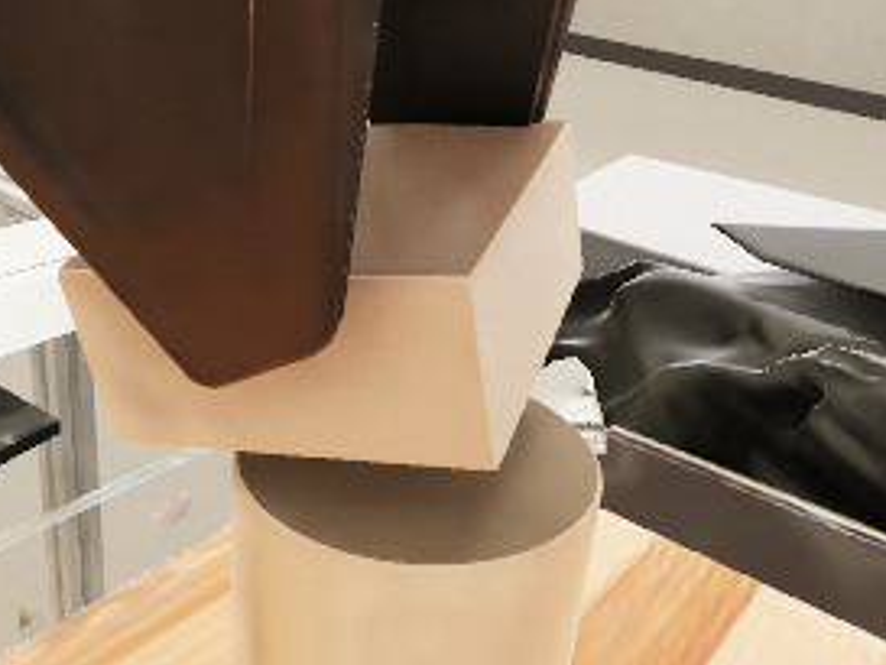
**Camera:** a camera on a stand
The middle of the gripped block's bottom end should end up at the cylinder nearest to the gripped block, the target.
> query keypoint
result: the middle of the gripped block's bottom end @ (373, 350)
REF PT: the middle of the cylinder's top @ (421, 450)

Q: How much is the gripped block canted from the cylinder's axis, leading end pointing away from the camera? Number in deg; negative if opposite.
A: +4
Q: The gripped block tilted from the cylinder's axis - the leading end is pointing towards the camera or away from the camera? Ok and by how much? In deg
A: Away, 4°
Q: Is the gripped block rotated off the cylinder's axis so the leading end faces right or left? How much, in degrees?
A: Right, 13°
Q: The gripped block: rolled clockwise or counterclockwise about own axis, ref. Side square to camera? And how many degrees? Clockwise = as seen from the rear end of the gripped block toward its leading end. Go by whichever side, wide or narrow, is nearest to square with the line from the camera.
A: Clockwise, 27°
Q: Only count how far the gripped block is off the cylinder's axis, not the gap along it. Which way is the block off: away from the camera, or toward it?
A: away
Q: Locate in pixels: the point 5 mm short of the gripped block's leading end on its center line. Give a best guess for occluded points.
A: (363, 295)
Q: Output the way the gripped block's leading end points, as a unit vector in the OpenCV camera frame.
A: [0.11, 0.88, 0.46]
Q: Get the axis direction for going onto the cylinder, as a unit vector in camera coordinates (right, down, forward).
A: [-0.11, 0.91, 0.39]
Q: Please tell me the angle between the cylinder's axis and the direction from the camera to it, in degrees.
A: 58°
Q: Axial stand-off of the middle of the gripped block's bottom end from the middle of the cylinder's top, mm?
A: 8.0 mm
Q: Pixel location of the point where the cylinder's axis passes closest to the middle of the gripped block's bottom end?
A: (430, 364)
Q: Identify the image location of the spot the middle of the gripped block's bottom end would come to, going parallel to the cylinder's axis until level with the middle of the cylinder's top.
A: (367, 435)
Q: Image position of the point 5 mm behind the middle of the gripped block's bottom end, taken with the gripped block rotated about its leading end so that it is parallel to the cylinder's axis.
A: (377, 293)
